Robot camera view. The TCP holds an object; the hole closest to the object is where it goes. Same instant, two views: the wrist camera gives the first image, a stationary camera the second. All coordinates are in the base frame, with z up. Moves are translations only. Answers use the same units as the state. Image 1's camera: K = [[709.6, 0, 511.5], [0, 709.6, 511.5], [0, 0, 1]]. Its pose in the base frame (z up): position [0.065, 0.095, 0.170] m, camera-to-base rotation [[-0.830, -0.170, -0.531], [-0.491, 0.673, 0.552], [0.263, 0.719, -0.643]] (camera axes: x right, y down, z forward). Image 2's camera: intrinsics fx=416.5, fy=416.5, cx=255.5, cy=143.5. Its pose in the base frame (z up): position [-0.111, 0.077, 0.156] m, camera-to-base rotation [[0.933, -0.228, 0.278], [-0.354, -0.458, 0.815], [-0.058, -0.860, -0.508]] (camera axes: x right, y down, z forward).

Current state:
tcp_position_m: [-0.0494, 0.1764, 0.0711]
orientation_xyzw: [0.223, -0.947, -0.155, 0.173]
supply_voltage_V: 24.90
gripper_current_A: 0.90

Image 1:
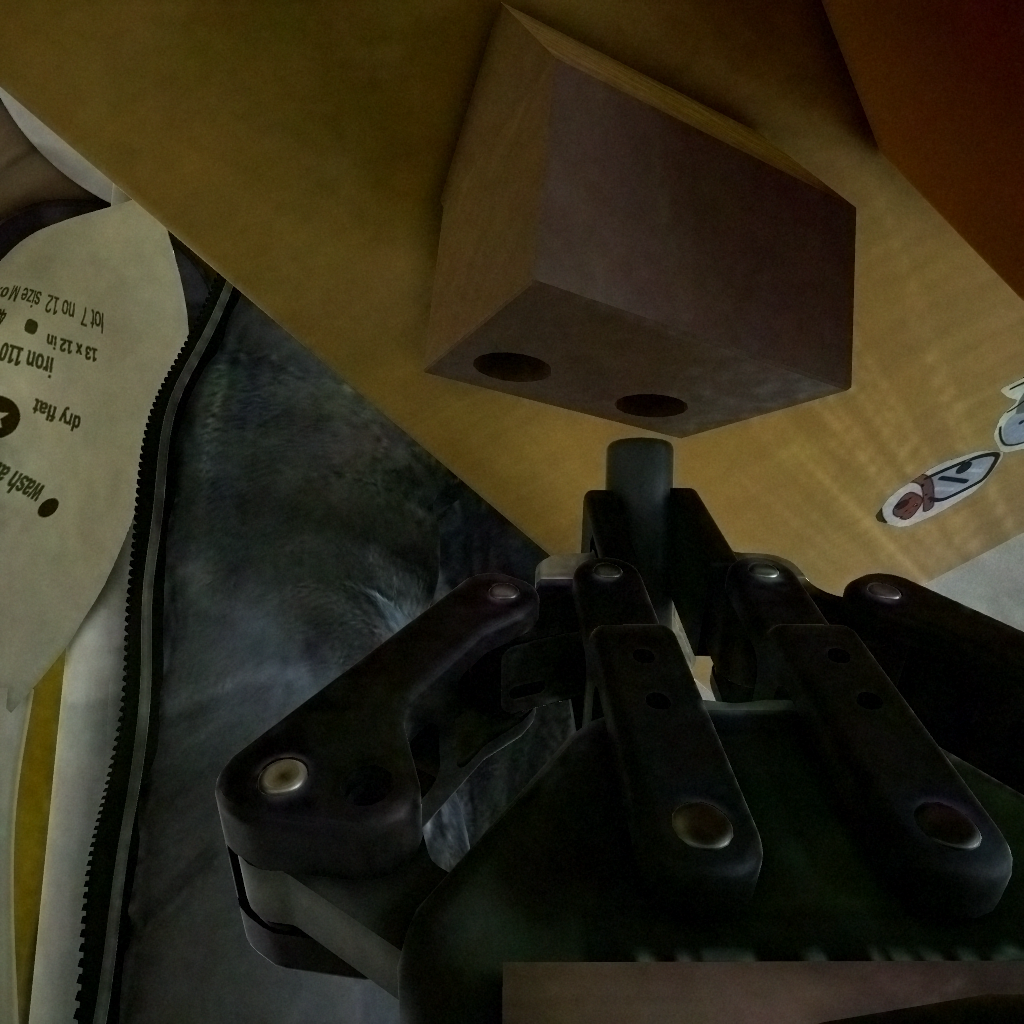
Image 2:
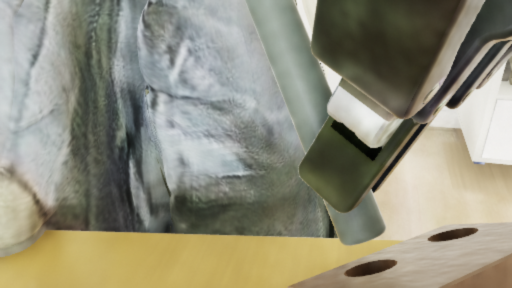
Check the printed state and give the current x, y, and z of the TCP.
[-0.0494, 0.1764, 0.0711]
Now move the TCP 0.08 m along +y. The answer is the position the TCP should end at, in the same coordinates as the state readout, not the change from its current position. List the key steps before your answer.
Now at [-0.0494, 0.1764, 0.0711]
Move by [0.0000, 0.0800, 0.0000]
x: -0.0494 + 0.0000 = -0.0494
y: 0.1764 + 0.0800 = 0.2564
z: 0.0711 + 0.0000 = 0.0711
Answer: [-0.0494, 0.2564, 0.0711]
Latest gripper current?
0.90 A
